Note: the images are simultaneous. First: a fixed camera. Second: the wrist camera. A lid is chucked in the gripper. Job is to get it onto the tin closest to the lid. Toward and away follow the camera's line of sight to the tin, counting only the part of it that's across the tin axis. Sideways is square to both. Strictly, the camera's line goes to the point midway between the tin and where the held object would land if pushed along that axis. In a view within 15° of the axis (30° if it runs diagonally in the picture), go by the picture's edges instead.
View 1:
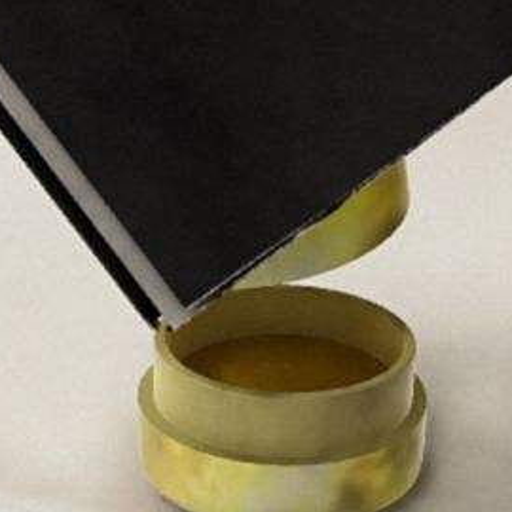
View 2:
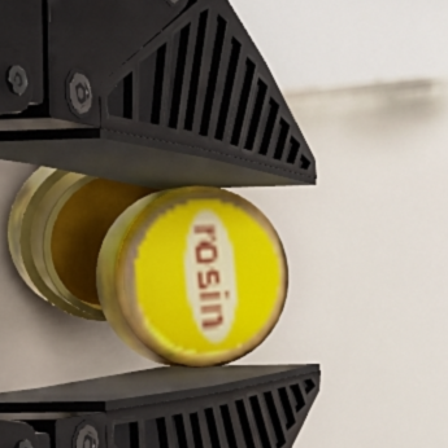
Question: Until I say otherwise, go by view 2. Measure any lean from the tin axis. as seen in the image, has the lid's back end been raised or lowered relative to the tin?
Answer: it's been raised.
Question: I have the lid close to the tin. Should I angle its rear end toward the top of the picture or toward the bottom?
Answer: Bottom
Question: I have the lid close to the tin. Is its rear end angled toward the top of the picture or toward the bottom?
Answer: Top
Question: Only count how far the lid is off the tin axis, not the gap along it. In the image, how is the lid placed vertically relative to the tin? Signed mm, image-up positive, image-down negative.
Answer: -1.0 mm
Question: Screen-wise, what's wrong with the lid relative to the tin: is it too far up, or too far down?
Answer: It's too far down on the screen.
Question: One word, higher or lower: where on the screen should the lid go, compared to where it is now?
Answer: higher
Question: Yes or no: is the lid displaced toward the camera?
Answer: No
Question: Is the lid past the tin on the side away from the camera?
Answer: Yes
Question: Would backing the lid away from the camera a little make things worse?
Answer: Yes
